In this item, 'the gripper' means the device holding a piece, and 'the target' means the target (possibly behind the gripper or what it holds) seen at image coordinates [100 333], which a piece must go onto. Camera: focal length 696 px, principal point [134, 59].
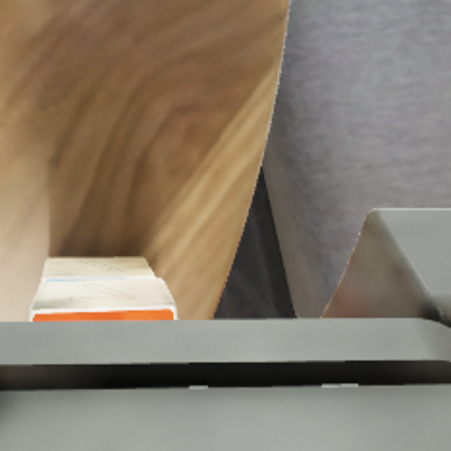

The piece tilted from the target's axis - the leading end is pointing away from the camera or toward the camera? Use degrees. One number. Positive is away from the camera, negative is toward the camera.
+0.4
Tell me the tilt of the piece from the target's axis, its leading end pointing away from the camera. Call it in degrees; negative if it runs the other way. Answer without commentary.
+0.4
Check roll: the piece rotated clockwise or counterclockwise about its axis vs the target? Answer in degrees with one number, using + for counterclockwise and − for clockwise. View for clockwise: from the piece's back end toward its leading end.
+1.1
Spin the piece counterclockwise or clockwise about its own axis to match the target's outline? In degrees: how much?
Clockwise, 1.1°
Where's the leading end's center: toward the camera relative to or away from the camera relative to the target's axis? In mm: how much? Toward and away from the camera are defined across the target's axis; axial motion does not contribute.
Toward, 2 mm
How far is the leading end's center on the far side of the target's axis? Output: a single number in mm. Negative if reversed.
-2
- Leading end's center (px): [103, 343]
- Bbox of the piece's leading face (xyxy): [39, 276, 167, 412]
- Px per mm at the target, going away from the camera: 4.0
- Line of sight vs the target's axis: 17.1°
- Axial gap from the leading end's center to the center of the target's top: 14 mm
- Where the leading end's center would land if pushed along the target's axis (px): [102, 325]
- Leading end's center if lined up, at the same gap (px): [101, 352]
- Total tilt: 0.5°
